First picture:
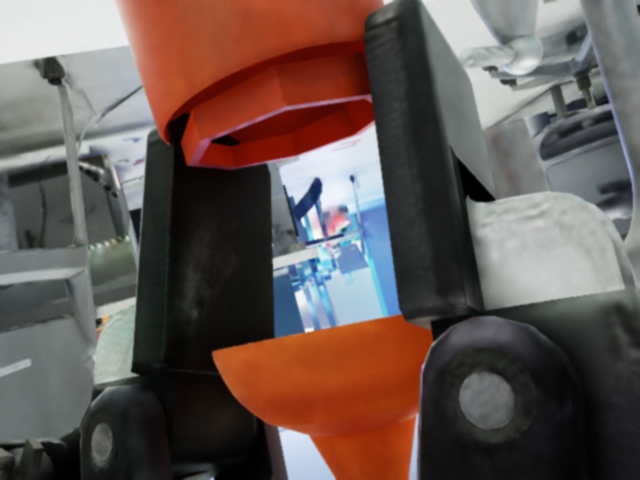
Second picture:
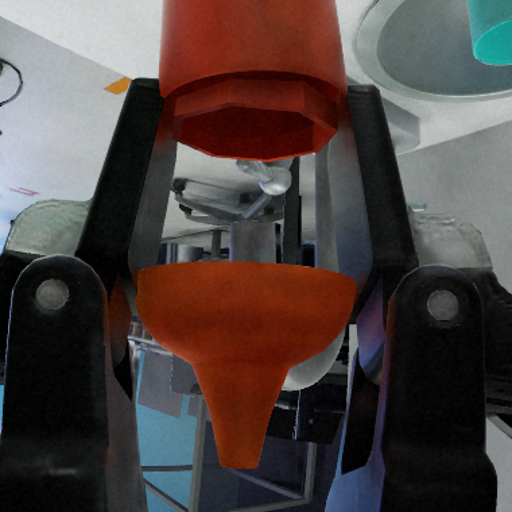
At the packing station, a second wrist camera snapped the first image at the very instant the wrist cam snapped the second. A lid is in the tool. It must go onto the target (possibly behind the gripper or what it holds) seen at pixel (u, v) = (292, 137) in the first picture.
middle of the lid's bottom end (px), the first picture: [342, 323]
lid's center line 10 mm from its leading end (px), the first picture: [355, 398]
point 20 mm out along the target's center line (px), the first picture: [330, 277]
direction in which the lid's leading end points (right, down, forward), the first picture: [-0.16, -0.97, 0.16]
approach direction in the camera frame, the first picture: [-0.26, -0.96, 0.03]
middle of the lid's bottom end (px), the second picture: [244, 288]
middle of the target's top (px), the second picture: [252, 136]
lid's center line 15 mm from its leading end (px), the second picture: [237, 379]
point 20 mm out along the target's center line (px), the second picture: [247, 249]
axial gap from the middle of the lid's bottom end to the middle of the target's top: 26.4 mm
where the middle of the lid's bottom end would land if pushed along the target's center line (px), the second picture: [252, 136]
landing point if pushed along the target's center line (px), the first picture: [291, 137]
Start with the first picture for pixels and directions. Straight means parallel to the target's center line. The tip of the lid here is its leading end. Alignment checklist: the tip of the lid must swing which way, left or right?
left
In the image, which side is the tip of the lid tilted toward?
Right
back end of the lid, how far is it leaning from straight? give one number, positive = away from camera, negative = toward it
-8°
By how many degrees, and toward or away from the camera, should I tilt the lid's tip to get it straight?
8 degrees, toward the camera.
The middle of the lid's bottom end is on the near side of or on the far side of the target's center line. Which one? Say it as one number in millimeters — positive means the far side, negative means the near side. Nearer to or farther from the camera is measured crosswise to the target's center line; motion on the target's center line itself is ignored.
0.0
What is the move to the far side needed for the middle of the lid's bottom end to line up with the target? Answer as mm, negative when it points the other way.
0.0
